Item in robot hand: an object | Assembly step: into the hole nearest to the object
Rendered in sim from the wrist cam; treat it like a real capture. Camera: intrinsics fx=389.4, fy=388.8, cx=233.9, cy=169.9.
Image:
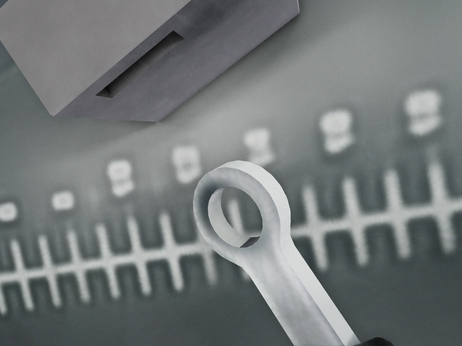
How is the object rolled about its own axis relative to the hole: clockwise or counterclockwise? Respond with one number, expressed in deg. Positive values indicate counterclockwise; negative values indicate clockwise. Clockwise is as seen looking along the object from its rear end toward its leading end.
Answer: 21

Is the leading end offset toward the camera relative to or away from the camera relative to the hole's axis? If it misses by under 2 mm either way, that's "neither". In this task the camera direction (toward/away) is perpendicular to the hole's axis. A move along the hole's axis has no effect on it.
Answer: Toward

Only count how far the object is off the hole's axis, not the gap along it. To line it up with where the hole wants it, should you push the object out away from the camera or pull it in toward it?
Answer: Push out

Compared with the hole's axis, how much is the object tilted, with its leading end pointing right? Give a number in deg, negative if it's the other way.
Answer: 1
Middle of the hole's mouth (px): (140, 66)
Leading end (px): (213, 169)
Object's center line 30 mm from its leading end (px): (316, 327)
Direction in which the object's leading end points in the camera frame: [-0.55, -0.83, 0.05]
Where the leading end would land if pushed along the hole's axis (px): (138, 60)
